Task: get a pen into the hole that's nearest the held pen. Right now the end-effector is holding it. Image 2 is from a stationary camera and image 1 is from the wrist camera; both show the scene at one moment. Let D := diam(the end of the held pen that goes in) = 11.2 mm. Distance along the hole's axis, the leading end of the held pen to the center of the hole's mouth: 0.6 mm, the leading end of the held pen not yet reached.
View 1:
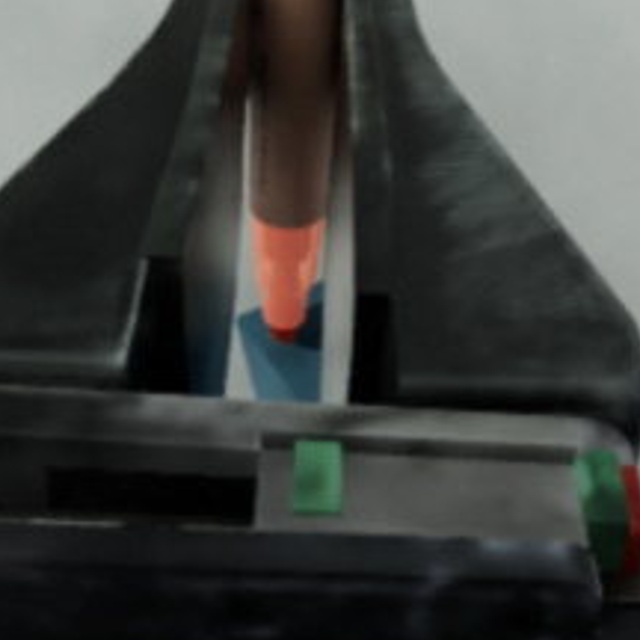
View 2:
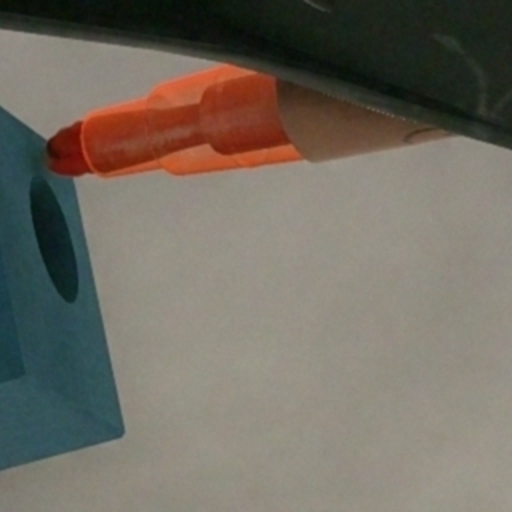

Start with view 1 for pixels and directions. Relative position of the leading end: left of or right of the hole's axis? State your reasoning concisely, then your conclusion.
Leading end at x=284, y=342, hole at x=327, y=324
Gap along the axis ≈ 0.6 mm
Pushed straight in, it lands at x=285, y=346
Its miss has a component of 46.5 px left
Scale that way ≈ 6.84 px/mm
Offset = 46.5 / 6.84 = 6.8 mm
Answer: Left
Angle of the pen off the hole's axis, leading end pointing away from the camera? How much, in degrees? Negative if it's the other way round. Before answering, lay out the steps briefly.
If it were straight, the pen would be seen about 54° from end-on
It's seen about 44° from end-on
Its rear end leans 54 - 44 = 10° closer to the camera, so its leading end points farther from the camera
Answer: 10
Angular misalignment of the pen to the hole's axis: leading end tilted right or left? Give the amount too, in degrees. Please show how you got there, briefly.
Leading end at x=284, y=342
50 mm back along its center line: x=295, y=61
If it were straight, that would be at x=209, y=37
The difference has a component of 77.4 px right
At about 7.86 px/mm, that's 77.4 / 7.86 = 9.8 mm
Its rear end leans asin(9.8 / 50) = 11° that way, so its leading end points left
Answer: Left, 11°
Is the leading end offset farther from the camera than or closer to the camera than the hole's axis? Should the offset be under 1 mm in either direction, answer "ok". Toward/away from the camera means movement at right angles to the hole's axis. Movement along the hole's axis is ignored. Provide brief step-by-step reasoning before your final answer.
View 1: leading end at x=284, y=342, hole at x=327, y=324
View 2: leading end at x=42, y=158, hole at x=54, y=239
Let g be the gap along the axis, d the offset away from view 1's camera, and s the offset to the right in view 1
s ≈ -6.8 mm
In view 1 it looks -1.1 mm out along the axis: 0.81 g + 0.59 d + 0.01 s = -1.1
In view 2 it looks -7.2 mm across the axis (down is positive): 0.54 d + 0.84 s = -7.2
Solving: g = 0.7 mm, d = -2.8 mm
Answer: Closer
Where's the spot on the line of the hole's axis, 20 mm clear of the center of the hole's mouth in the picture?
x=302, y=211
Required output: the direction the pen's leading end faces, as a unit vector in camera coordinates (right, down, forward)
[-0.06, 0.80, 0.60]
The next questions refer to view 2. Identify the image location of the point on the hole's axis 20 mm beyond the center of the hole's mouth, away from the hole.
x=265, y=179
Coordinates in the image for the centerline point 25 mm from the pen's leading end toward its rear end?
x=288, y=107
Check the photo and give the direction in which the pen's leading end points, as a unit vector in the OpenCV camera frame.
[-0.87, 0.15, 0.47]
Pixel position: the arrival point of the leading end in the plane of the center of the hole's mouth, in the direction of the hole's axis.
x=36, y=160
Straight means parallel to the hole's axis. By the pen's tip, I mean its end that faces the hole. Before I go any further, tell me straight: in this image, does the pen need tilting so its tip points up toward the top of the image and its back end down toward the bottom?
No
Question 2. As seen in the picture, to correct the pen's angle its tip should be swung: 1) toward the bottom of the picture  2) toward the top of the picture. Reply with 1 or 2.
1
